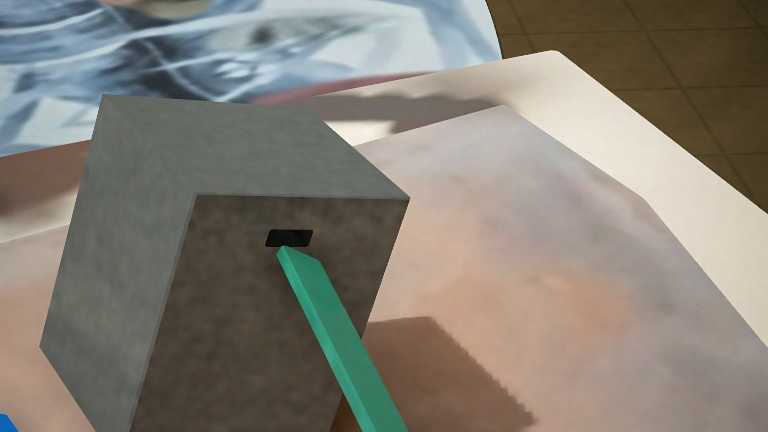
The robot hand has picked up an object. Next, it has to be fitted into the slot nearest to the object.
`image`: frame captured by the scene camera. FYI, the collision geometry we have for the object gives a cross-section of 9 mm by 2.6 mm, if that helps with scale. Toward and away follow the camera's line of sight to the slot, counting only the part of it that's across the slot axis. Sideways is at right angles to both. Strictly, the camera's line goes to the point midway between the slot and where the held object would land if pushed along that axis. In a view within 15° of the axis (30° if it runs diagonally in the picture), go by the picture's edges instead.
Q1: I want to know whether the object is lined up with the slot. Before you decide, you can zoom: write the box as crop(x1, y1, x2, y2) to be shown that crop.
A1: crop(240, 200, 390, 350)
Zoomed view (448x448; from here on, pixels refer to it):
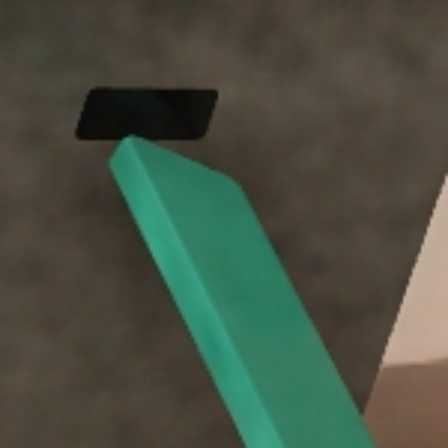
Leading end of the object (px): x=170, y=167
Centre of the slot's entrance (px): x=147, y=114
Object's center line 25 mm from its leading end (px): x=278, y=380
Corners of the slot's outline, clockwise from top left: x=89, y=87, x=220, y=88, x=204, y=140, x=72, y=140
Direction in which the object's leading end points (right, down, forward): [-0.31, -0.49, 0.82]
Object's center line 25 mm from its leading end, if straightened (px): x=370, y=373
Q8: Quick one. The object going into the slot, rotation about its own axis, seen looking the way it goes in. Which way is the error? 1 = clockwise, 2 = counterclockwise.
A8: 1
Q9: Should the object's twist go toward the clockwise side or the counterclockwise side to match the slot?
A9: counterclockwise
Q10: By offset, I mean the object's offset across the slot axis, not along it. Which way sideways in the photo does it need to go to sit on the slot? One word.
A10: right
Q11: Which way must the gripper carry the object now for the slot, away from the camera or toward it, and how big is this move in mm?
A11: Toward the camera, 1.3 mm.
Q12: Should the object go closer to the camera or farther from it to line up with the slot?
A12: Closer
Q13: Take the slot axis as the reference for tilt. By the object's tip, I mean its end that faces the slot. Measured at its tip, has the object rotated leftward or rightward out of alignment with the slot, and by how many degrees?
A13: Rightward, 10°
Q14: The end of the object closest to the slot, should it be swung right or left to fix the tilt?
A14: It should be swung left.
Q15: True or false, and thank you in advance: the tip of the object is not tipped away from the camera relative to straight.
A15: False
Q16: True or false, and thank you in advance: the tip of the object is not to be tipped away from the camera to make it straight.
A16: True
